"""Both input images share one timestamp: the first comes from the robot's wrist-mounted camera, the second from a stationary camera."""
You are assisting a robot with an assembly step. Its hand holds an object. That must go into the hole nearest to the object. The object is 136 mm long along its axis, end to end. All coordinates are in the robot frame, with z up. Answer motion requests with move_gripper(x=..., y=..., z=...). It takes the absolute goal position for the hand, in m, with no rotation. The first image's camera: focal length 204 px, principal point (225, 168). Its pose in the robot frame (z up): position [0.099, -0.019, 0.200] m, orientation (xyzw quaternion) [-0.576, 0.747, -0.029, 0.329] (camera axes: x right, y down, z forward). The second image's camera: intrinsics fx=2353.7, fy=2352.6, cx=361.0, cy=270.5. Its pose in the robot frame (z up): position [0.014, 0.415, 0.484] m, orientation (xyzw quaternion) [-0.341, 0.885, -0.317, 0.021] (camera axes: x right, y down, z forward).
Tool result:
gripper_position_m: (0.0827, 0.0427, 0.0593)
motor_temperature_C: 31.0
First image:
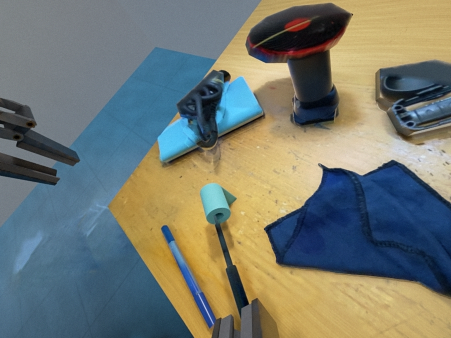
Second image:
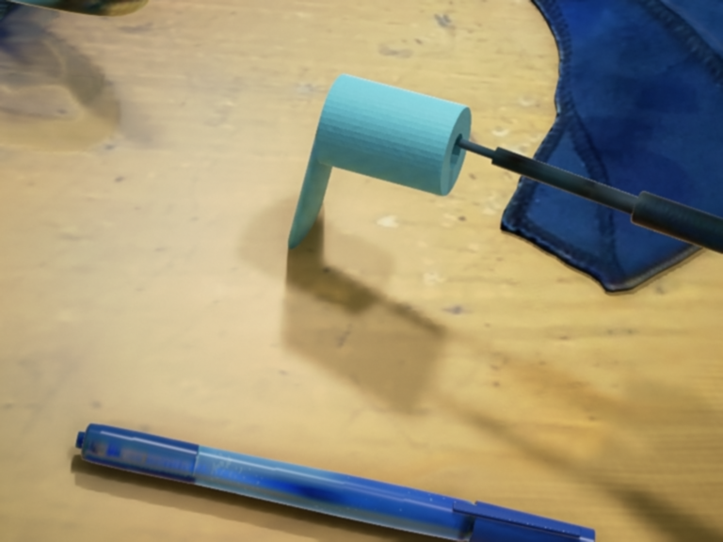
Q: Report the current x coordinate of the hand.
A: 0.0827 m
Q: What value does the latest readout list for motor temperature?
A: 31.0 C
